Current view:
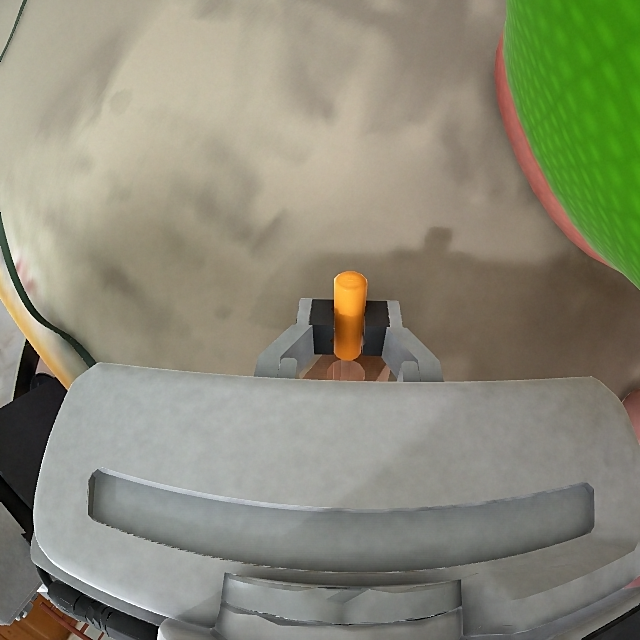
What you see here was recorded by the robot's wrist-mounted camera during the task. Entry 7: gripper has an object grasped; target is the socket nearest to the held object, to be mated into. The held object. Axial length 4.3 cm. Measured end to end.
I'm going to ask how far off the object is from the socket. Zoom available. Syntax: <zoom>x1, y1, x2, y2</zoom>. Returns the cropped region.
<zoom>250, 270, 400, 420</zoom>
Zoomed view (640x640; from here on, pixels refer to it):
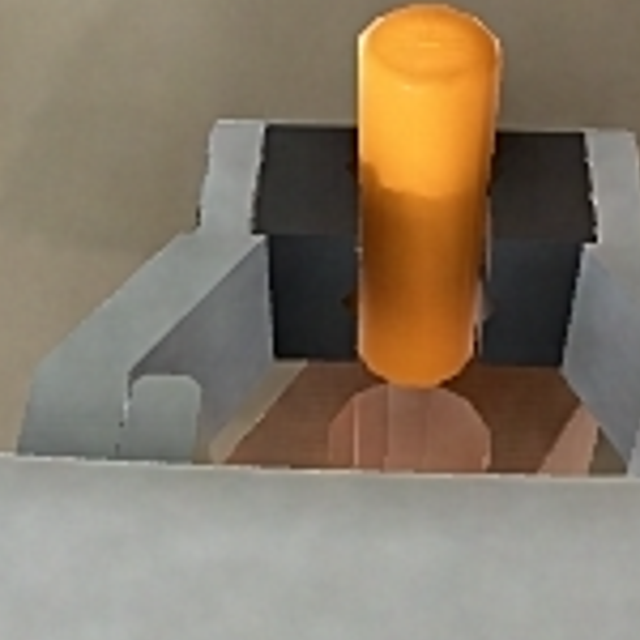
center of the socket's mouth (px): (409, 444)
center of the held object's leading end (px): (414, 347)
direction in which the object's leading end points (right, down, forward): [0.03, 0.69, 0.72]
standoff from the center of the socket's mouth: 6.3 mm
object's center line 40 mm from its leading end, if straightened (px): (431, 65)
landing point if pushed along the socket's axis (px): (412, 382)

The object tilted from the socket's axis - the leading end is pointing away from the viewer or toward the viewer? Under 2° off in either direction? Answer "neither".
neither

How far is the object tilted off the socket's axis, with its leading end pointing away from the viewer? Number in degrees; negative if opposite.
1

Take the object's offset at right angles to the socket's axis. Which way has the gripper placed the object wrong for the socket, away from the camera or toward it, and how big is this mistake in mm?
Away from the camera, 8.6 mm.

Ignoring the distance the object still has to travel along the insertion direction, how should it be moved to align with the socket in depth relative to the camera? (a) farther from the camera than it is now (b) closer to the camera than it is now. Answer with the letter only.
b
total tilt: 1°
